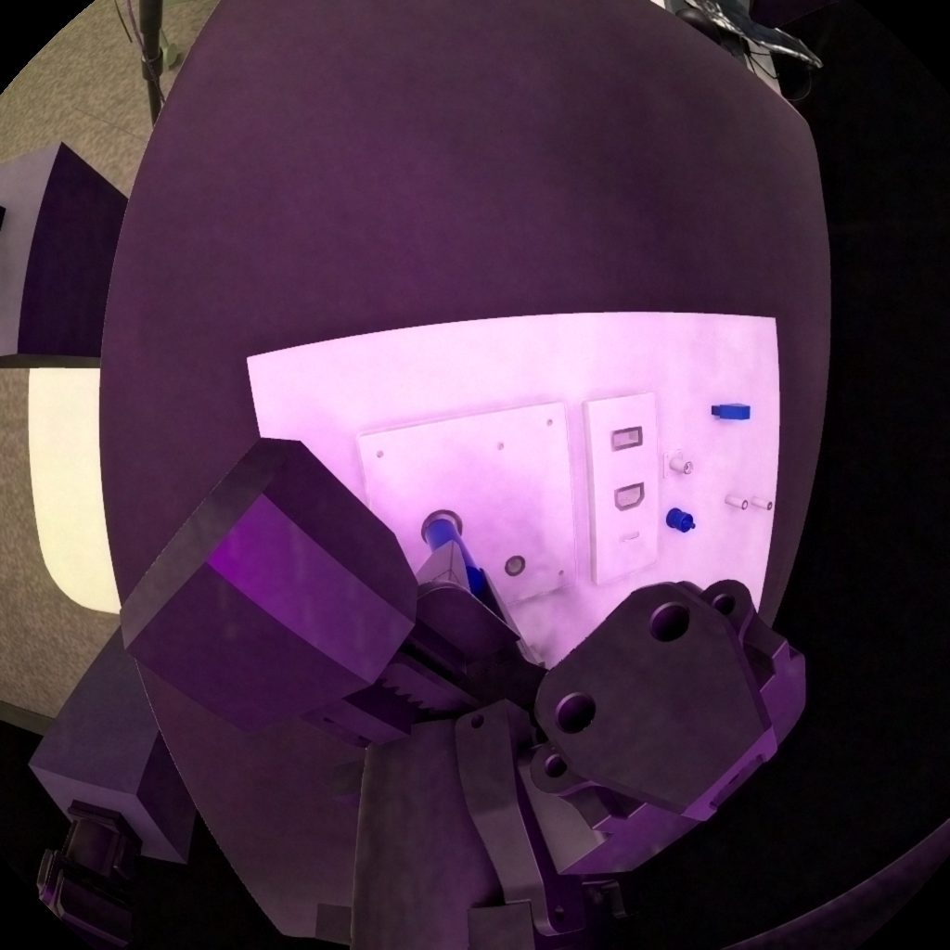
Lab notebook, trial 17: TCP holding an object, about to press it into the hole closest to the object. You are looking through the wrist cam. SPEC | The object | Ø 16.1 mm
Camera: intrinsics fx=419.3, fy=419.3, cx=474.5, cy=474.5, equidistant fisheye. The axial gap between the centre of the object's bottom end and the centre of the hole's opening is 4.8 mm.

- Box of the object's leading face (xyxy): [425, 518, 456, 547]
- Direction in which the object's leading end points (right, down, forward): [-0.27, -0.29, 0.92]
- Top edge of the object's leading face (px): (440, 518)
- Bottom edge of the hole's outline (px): (442, 545)
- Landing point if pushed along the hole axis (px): (438, 529)
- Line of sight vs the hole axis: 24°
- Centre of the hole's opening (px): (442, 530)
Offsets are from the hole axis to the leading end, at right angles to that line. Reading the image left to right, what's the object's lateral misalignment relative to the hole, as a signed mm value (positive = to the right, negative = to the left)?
-2 mm
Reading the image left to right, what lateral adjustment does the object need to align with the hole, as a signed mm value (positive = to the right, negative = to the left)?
+2 mm
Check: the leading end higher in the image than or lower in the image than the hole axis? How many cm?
0.0 cm
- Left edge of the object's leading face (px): (424, 534)
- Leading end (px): (440, 533)
